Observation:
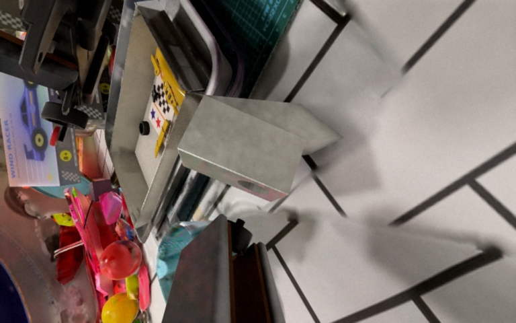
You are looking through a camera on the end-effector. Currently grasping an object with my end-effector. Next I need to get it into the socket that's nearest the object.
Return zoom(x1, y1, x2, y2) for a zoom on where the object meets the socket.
zoom(190, 170, 310, 290)
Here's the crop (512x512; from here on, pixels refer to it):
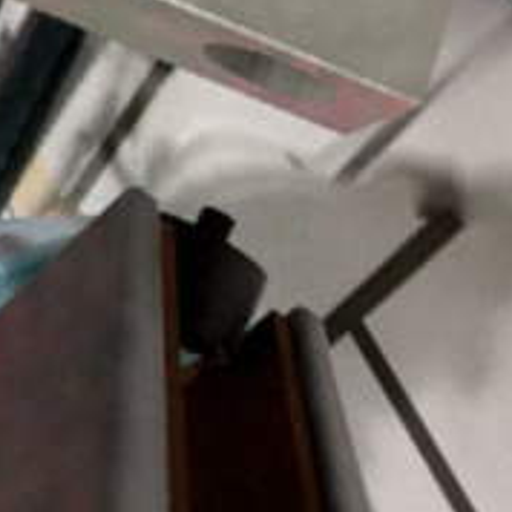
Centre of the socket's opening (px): (270, 74)
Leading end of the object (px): (219, 215)
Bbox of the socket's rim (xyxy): [203, 43, 338, 103]
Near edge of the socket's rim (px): (276, 58)
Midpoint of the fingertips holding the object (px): (144, 335)
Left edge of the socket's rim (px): (203, 48)
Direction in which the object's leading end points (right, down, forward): [0.43, -0.77, 0.47]
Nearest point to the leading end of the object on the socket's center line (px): (214, 220)
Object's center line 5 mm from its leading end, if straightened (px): (202, 260)
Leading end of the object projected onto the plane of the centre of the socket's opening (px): (278, 61)
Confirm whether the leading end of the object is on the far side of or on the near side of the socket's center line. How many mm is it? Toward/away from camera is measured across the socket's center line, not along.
8.0 mm to the near side
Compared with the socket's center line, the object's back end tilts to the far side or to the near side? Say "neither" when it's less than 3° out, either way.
Near side
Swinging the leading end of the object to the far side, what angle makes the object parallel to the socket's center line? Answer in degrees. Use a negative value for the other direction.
-10.3
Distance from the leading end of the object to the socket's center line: 8.1 mm
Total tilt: 12.1°
